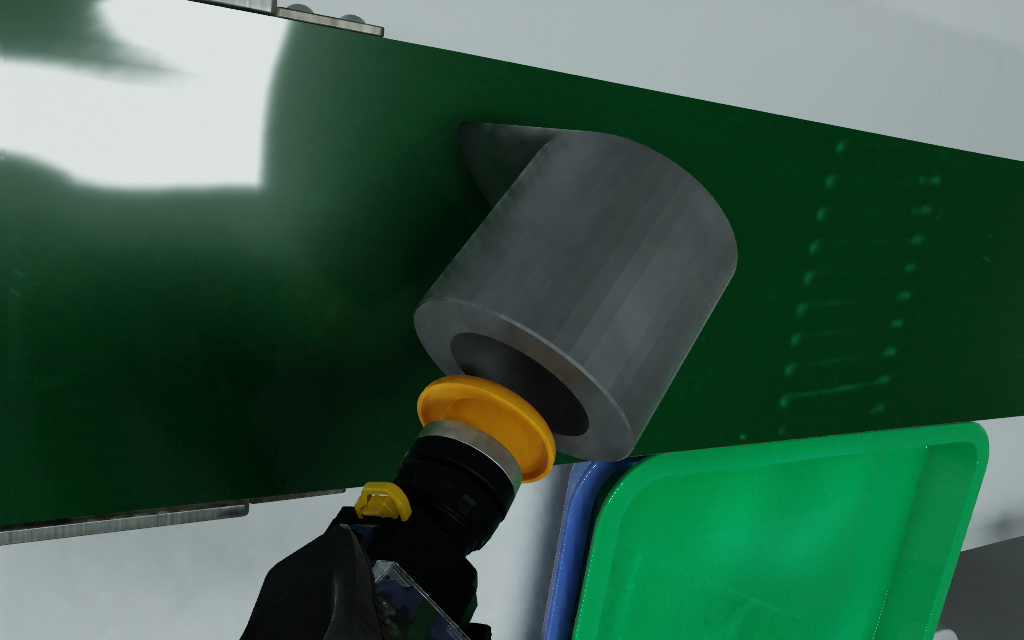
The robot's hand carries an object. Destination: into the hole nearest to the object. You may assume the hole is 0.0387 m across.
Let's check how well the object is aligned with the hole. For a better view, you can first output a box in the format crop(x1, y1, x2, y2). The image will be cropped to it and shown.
crop(300, 220, 720, 640)
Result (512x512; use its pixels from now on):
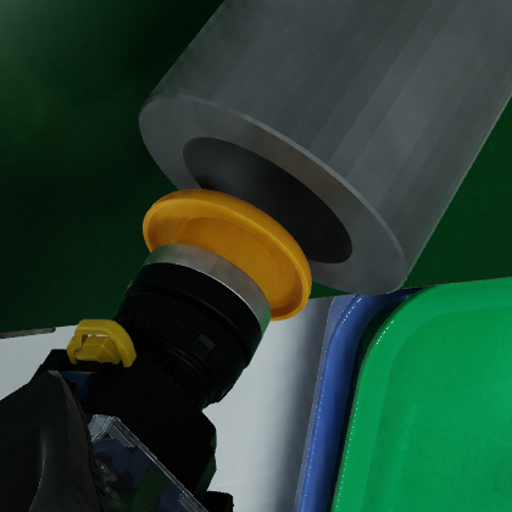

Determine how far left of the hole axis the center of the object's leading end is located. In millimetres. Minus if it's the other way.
0.7

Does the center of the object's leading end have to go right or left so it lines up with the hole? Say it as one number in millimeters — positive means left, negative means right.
-0.7

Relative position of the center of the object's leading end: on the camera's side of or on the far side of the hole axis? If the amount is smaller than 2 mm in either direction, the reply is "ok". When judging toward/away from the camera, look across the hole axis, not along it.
far side

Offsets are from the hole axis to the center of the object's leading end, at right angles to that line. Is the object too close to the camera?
No.

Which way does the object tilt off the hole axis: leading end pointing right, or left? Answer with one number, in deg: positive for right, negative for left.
-4.7

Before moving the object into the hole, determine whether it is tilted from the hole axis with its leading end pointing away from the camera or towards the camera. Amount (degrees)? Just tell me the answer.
15.3° away

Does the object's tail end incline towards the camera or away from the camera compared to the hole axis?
towards
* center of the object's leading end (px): [233, 242]
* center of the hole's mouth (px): [265, 202]
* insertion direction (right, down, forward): [0.53, -0.74, 0.41]
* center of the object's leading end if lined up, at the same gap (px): [252, 221]
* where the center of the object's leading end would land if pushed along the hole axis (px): [245, 225]
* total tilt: 16.0°
